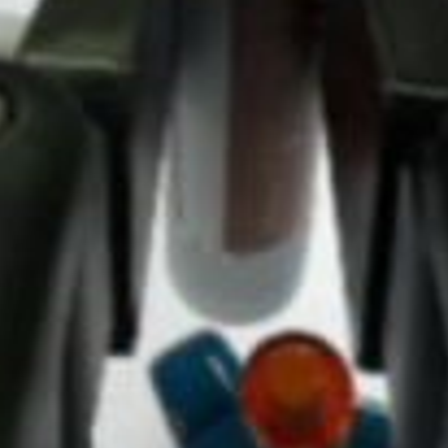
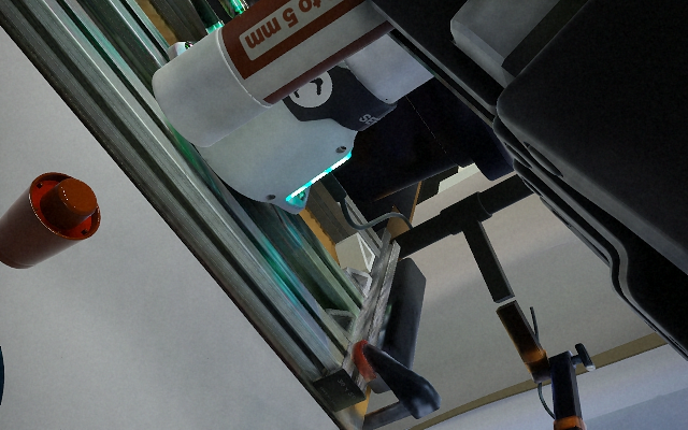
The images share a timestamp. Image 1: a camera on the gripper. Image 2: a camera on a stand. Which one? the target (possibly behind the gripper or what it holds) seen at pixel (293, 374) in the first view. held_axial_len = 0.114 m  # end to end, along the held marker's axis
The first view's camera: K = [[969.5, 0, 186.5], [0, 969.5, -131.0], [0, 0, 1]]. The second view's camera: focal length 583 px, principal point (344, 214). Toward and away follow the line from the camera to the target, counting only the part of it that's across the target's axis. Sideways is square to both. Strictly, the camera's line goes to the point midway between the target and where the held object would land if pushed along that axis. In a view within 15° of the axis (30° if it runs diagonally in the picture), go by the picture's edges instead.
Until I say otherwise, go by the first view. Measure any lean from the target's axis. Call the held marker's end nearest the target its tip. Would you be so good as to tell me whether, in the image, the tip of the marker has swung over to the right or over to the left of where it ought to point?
It has swung 7° over to the left.

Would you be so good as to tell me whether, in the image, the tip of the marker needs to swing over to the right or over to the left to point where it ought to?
It needs to swing 7° over to the right.

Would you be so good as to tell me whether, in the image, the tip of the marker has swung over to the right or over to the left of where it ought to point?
It has swung 7° over to the left.

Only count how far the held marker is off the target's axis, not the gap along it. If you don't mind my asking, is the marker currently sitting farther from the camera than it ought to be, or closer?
closer

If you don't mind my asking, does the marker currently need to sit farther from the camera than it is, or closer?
farther

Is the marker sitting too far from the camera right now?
No

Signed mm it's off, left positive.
5.3 mm

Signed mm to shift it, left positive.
-5.3 mm

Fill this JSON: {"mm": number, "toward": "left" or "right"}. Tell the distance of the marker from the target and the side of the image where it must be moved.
{"mm": 5.3, "toward": "right"}
